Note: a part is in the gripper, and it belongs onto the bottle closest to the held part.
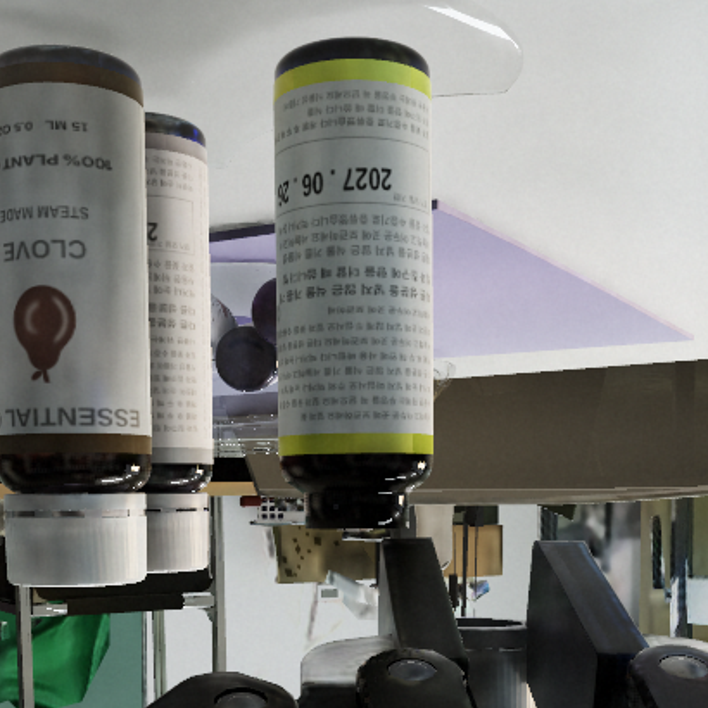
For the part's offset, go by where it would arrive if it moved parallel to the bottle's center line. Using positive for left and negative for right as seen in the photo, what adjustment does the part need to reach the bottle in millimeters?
+17 mm
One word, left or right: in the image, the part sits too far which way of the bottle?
right
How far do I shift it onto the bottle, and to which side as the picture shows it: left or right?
17 mm to the left
